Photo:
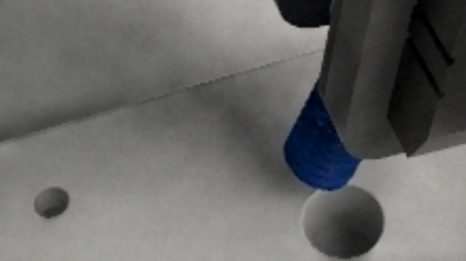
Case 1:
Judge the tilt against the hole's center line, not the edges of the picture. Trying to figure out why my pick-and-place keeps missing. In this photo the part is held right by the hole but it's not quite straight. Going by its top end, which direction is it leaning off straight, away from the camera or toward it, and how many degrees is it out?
Away from the camera, 12°

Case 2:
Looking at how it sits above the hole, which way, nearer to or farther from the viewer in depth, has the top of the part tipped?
Away from the viewer

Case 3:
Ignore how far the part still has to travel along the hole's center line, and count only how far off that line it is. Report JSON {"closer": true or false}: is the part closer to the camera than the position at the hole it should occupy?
{"closer": false}

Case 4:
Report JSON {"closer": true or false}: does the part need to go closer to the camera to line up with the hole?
{"closer": true}

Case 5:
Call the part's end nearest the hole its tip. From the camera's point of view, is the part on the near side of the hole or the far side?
The far side.

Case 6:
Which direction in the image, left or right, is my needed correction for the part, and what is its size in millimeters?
Right, 3.3 mm

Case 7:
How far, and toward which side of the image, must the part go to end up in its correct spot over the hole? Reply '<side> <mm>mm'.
right 3.3mm

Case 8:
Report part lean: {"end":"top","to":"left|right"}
{"end":"top","to":"right"}
